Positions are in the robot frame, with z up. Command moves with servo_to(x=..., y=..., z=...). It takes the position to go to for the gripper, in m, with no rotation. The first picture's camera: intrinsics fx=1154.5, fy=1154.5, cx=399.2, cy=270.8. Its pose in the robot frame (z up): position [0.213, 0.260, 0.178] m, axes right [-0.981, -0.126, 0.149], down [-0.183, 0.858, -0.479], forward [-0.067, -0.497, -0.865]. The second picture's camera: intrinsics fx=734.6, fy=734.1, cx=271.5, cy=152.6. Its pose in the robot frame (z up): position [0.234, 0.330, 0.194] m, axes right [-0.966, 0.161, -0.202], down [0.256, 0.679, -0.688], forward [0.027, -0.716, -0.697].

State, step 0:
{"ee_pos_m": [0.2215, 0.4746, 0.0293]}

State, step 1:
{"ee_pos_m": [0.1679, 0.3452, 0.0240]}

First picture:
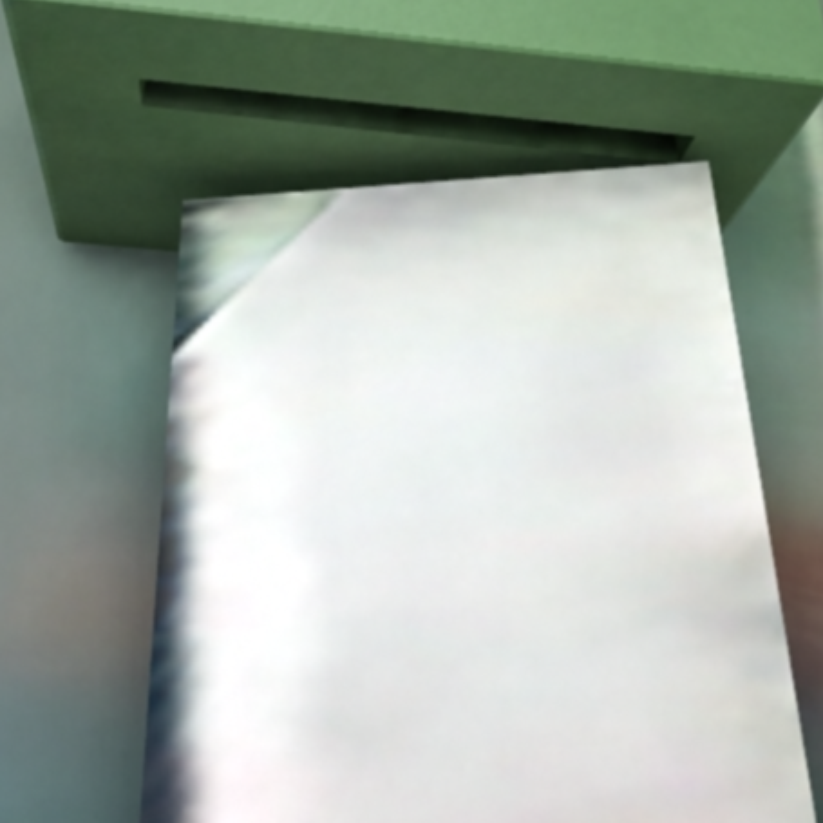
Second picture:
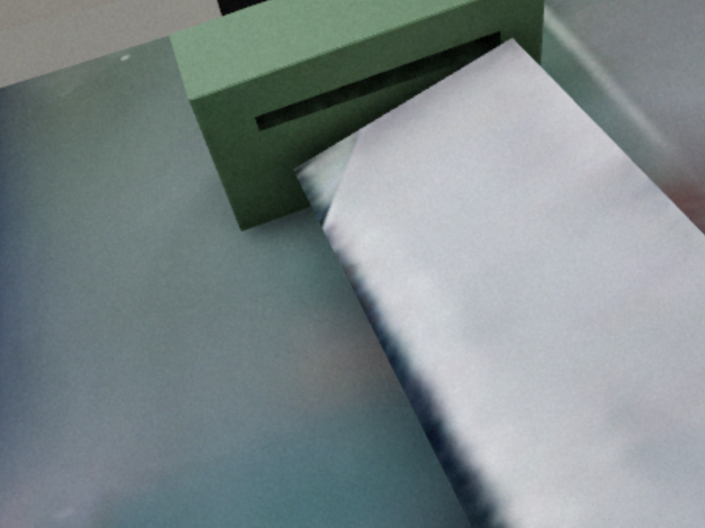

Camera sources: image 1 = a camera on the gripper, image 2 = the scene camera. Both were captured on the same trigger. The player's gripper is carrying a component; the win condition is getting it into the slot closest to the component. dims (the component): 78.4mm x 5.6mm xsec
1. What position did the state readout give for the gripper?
[0.1679, 0.3452, 0.0240]

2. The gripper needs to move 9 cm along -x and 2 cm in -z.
servo_to(x=0.0779, y=0.3452, z=0.0040)

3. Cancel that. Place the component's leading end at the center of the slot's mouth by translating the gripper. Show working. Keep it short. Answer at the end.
Now at [0.1679, 0.3452, 0.0240]
Move by [0.0055, -0.0036, 0.0105]
x: 0.1679 + 0.0055 = 0.1734
y: 0.3452 - 0.0036 = 0.3416
z: 0.0240 + 0.0105 = 0.0345
Answer: servo_to(x=0.1734, y=0.3416, z=0.0345)
